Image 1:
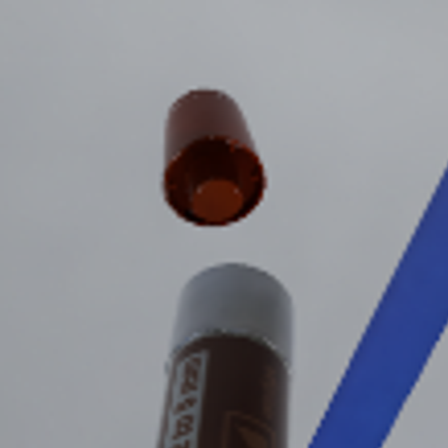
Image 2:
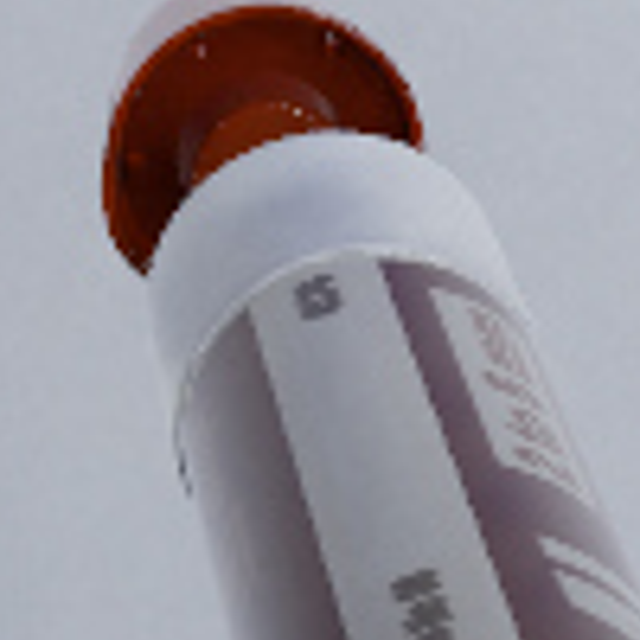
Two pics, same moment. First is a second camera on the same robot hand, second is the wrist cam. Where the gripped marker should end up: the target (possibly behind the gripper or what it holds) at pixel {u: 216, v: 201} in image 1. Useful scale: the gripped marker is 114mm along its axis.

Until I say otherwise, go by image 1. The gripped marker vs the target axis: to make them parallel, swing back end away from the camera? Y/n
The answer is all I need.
Yes
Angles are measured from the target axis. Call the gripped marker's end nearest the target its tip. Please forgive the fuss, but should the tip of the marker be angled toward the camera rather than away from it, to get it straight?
Yes
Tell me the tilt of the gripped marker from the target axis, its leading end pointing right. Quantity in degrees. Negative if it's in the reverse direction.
8
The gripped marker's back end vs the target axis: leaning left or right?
Left
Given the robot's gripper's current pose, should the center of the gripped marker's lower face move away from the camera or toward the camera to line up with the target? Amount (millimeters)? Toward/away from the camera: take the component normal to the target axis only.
Away, 0.1 mm
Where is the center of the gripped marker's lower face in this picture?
[235, 312]
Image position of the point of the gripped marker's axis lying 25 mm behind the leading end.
[224, 421]
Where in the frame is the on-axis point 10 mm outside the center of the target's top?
[222, 233]
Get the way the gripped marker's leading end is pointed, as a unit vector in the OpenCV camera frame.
[0.14, -0.49, 0.86]
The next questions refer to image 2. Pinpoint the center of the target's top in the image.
[273, 180]
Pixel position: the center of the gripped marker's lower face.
[322, 297]
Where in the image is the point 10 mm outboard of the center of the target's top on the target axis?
[288, 215]
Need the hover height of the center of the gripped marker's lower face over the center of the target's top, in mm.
31.2 mm
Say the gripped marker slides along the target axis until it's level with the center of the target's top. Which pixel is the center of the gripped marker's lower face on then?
[271, 180]
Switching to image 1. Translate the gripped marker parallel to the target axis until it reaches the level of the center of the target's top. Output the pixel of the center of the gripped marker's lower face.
[217, 200]
